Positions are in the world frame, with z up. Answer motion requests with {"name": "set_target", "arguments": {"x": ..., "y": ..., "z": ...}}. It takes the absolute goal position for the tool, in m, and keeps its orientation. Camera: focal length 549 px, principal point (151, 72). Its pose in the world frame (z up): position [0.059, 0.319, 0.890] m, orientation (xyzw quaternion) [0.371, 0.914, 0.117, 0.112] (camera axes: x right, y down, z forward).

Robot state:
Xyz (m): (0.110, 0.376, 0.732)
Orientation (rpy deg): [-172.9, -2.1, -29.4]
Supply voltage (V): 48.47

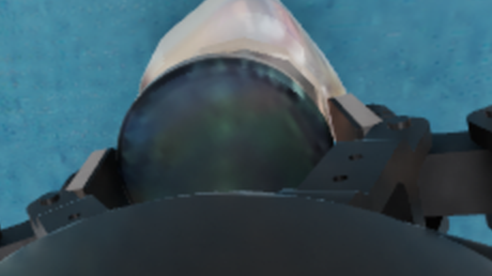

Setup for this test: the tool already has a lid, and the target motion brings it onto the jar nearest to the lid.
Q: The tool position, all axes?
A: (0.110, 0.376, 0.732)
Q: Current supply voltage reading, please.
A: 48.47 V
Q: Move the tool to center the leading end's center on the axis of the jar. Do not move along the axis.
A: {"name": "set_target", "arguments": {"x": 0.105, "y": 0.380, "z": 0.732}}
